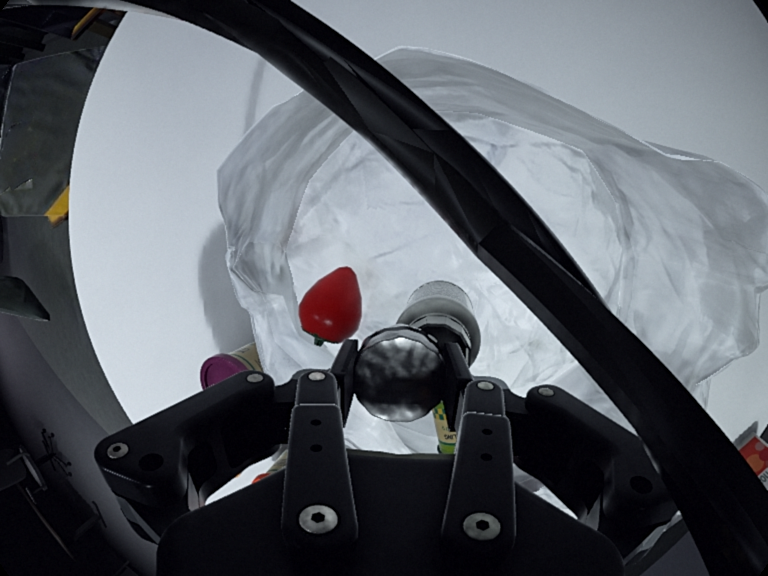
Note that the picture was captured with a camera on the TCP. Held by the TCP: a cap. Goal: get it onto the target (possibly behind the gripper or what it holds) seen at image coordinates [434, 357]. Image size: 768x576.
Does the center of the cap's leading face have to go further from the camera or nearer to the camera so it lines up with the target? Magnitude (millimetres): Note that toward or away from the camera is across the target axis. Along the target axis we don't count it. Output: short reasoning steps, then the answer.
Leading end at (399, 367), target at (434, 357)
Gap along the axis ≈ 9.6 mm
Pushed straight on, it lands at (402, 359)
Its miss has a component of 8.4 px further from the camera
Scale that way ≈ 1.99 px/mm
Offset = 8.4 / 1.99 = 4.2 mm
Answer: 4.2 mm nearer
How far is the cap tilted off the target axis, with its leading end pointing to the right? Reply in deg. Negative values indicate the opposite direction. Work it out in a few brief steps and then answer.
Leading end at (399, 367)
10 mm back along its center line: (399, 377)
If it were straight, that would be at (396, 377)
The difference has a component of 2.8 px to the right
At about 2.45 px/mm, that's 2.8 / 2.45 = 1.1 mm
Its rear end leans asin(1.1 / 10) = 6° that way, so its leading end points to the left
Answer: -6
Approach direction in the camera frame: [0.19, -0.18, 0.97]
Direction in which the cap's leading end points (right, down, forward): [0.07, -0.16, 0.99]
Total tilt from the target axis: 7°
